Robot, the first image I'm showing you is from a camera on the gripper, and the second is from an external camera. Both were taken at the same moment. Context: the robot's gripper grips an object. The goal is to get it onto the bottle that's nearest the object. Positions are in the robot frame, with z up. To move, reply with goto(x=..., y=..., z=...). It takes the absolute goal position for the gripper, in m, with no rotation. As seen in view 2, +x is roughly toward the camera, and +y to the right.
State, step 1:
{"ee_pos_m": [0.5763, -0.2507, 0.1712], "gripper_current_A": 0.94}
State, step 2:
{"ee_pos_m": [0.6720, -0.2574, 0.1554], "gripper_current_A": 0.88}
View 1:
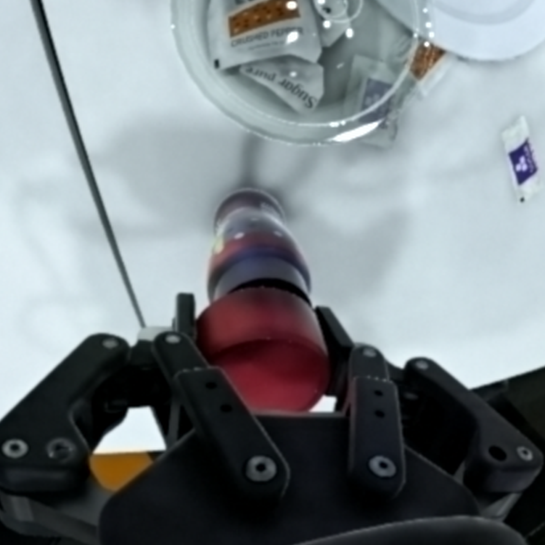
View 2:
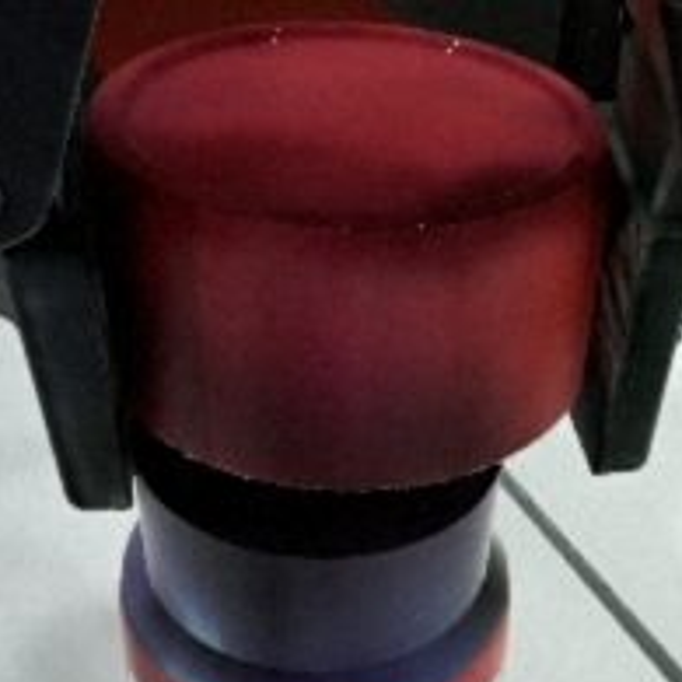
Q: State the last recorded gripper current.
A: 0.88 A
